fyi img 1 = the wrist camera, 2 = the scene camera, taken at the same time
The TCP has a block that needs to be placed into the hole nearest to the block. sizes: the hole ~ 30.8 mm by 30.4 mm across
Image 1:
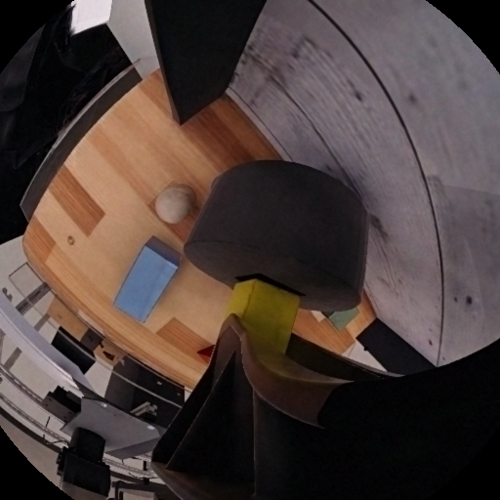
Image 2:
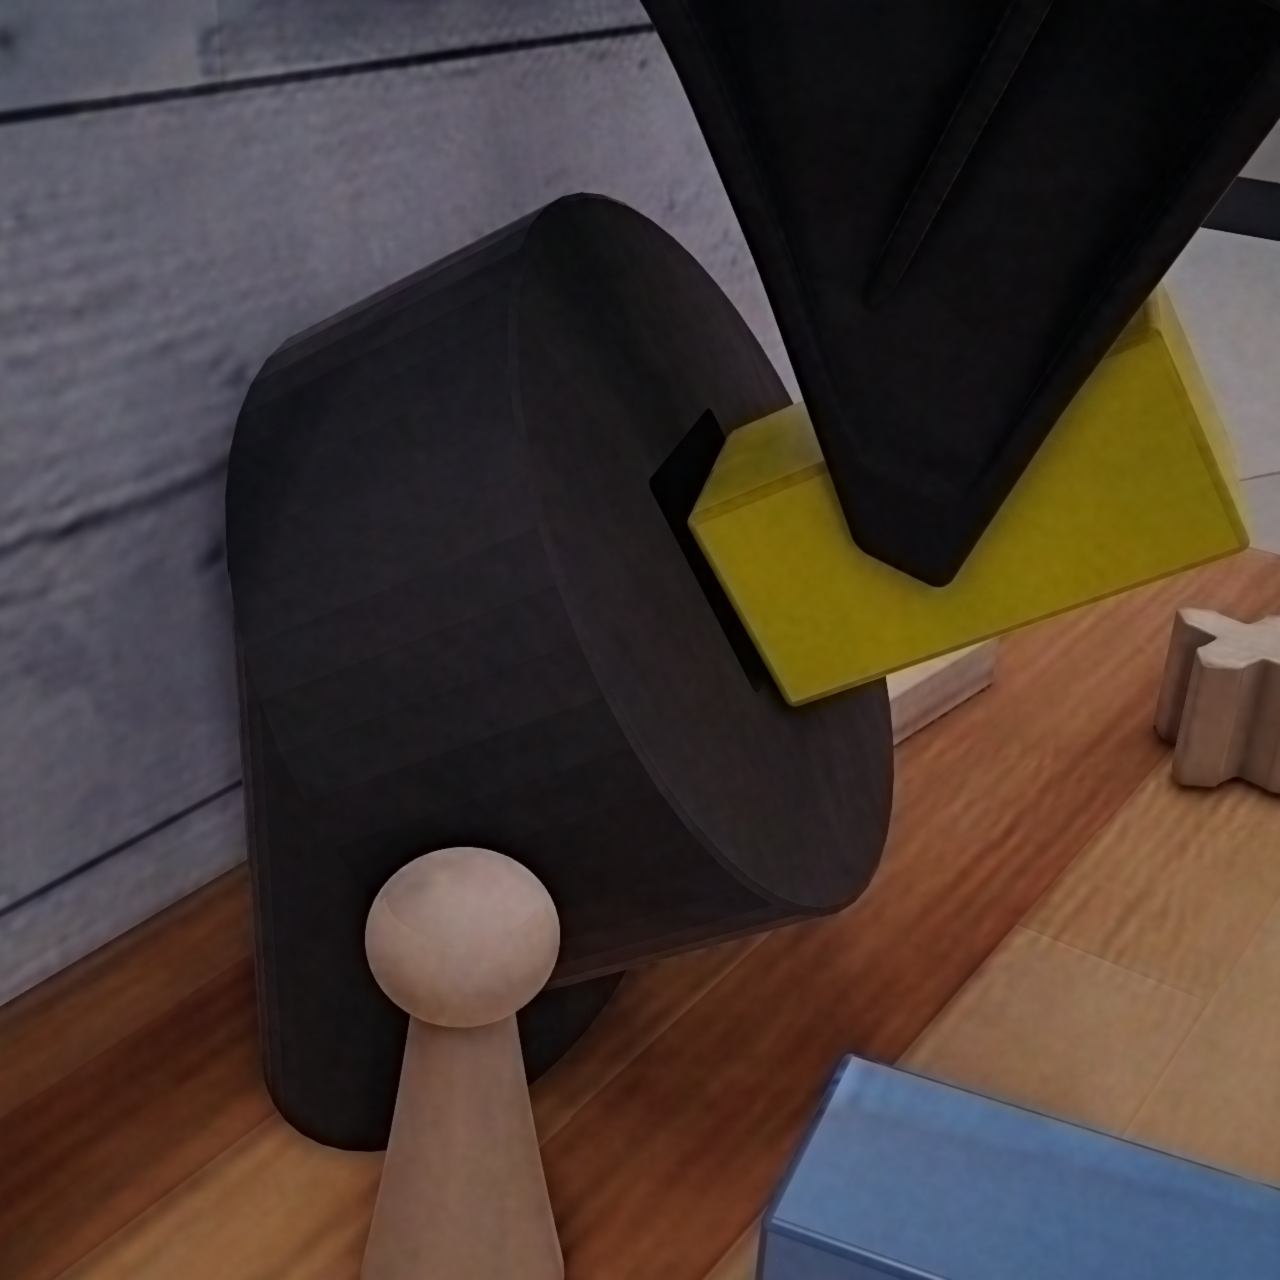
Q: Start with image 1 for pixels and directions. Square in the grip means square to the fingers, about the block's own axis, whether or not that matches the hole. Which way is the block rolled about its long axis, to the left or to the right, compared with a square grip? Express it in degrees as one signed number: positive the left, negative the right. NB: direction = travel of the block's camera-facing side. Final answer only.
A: 1
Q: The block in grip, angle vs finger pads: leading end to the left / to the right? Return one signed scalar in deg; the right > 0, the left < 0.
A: 0
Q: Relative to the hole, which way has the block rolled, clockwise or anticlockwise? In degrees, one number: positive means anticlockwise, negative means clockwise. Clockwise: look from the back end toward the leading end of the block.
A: 5
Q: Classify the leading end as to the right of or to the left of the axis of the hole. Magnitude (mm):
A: 0 mm
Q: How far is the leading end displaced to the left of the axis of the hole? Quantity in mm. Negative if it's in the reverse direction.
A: 0
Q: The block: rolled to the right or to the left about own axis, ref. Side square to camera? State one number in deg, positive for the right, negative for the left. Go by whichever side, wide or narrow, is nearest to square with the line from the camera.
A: 25
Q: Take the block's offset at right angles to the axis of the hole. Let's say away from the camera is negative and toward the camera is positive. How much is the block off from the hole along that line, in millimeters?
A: -5 mm
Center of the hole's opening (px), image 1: (268, 286)
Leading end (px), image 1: (266, 289)
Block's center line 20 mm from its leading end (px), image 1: (256, 323)
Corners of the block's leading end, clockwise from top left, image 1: (235, 282), (255, 277), (302, 296), (275, 297)
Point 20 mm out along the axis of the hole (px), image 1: (256, 321)
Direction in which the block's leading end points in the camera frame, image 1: [0.30, -0.89, 0.35]
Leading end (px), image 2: (756, 567)
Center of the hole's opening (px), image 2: (732, 545)
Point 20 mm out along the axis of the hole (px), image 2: (870, 492)
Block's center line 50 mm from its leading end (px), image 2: (1120, 426)
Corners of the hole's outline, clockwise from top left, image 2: (709, 405), (805, 598), (756, 696), (647, 482)
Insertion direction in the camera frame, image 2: [-0.85, 0.31, 0.43]
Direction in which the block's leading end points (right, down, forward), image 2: [-0.85, 0.32, 0.42]
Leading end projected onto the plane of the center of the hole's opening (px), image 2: (751, 569)
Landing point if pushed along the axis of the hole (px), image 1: (267, 288)
